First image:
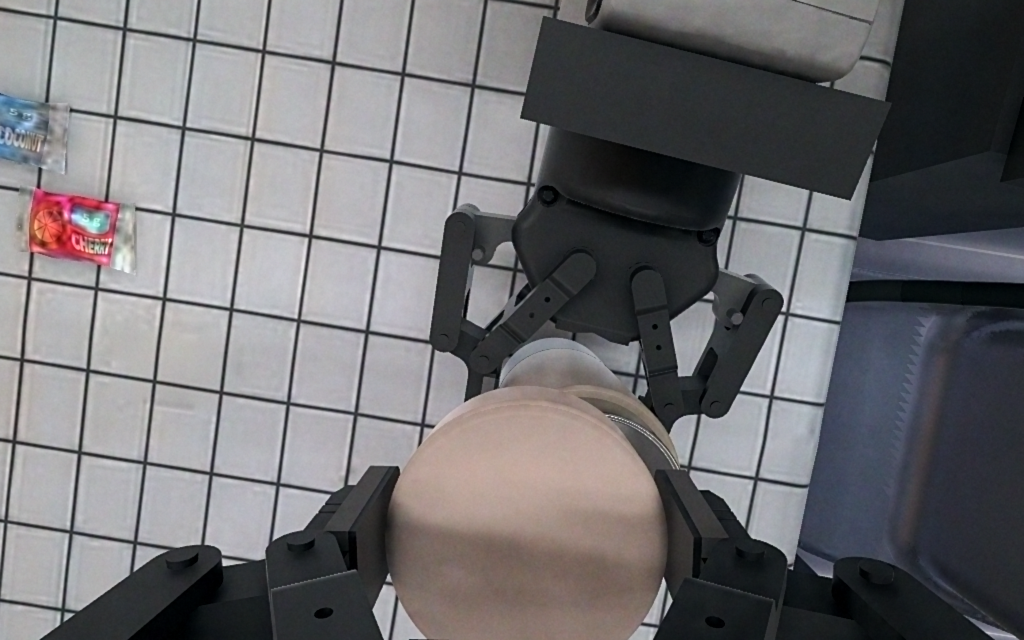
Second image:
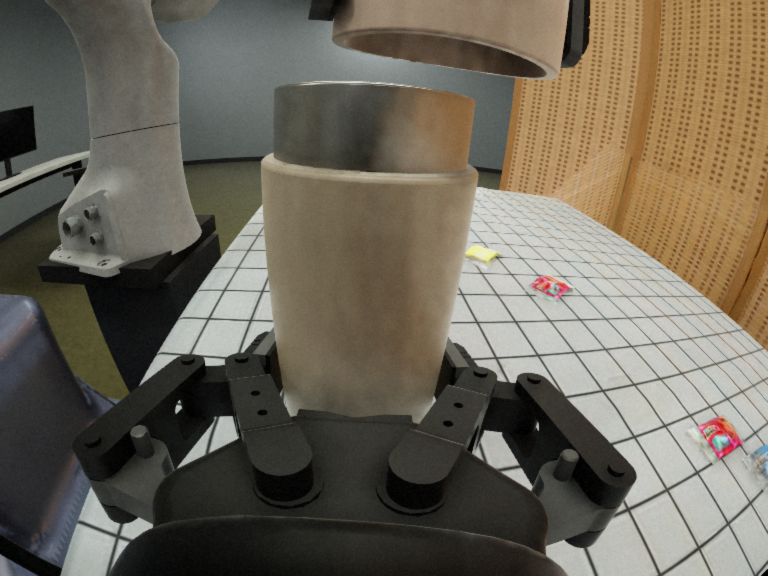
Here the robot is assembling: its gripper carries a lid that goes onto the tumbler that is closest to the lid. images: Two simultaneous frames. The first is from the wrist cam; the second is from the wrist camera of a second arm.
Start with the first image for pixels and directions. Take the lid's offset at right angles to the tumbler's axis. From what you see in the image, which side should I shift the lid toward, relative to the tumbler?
The right

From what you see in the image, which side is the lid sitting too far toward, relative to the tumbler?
The left

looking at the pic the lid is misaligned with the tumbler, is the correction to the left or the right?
to the right

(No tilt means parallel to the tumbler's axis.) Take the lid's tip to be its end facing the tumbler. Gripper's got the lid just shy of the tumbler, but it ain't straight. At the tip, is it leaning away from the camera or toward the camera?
Away

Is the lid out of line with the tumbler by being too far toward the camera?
Yes
